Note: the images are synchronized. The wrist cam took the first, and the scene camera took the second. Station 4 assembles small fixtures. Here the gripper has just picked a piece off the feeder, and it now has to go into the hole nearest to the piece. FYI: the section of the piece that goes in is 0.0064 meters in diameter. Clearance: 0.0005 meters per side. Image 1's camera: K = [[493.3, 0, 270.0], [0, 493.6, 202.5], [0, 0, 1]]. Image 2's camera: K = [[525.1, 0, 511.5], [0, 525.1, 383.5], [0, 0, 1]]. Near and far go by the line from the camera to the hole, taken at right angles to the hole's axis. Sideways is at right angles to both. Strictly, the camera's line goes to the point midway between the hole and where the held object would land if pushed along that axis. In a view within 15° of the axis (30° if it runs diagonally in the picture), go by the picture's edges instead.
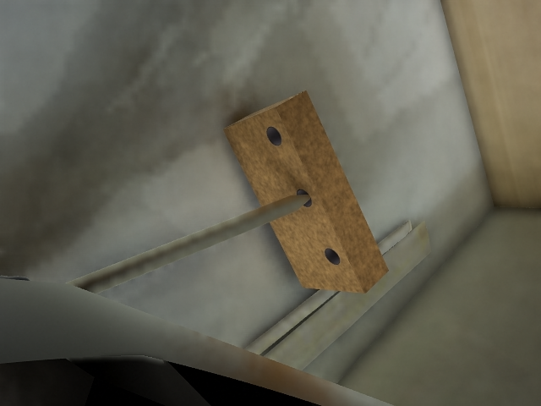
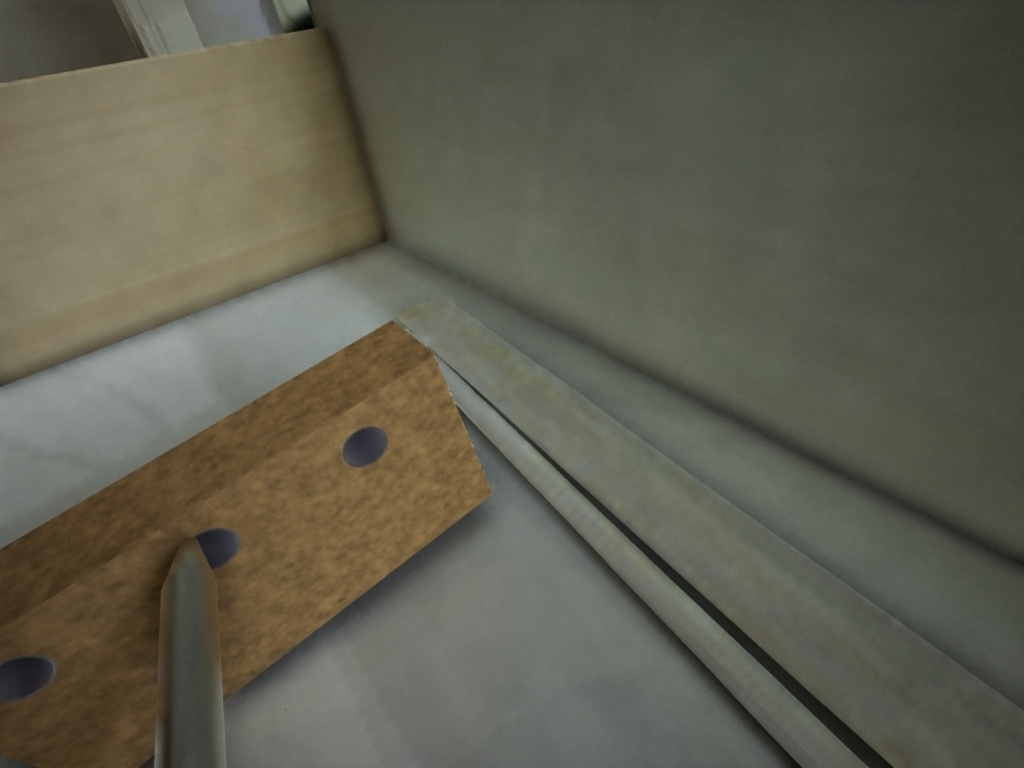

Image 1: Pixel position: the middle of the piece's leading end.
x=308, y=197
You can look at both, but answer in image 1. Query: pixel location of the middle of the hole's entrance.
x=304, y=198
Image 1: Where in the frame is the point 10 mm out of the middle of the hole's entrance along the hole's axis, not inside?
x=286, y=210
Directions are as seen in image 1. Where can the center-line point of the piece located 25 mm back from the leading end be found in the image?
x=256, y=218
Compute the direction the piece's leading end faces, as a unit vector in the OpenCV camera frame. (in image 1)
[0.79, -0.31, 0.52]
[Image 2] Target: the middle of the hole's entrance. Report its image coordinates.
x=211, y=550
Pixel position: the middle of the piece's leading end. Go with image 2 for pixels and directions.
x=189, y=542
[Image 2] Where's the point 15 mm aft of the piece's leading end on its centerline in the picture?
x=190, y=633
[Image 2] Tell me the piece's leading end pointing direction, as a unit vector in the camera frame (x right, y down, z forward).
[-0.44, -0.55, 0.71]
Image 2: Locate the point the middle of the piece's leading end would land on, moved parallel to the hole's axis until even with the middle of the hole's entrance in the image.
x=187, y=536
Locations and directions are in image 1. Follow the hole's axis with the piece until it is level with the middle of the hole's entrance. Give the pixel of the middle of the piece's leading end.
x=310, y=195
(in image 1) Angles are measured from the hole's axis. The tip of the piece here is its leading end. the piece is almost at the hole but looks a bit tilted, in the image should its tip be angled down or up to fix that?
its tip should be angled up.
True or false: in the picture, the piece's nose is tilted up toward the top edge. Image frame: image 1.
False
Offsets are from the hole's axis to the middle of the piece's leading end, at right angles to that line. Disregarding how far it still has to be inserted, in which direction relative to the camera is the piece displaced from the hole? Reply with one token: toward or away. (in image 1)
toward
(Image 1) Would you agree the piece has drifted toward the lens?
Yes
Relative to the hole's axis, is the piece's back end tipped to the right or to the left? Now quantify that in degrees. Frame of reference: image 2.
left, 9°
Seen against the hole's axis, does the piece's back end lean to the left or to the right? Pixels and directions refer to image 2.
left
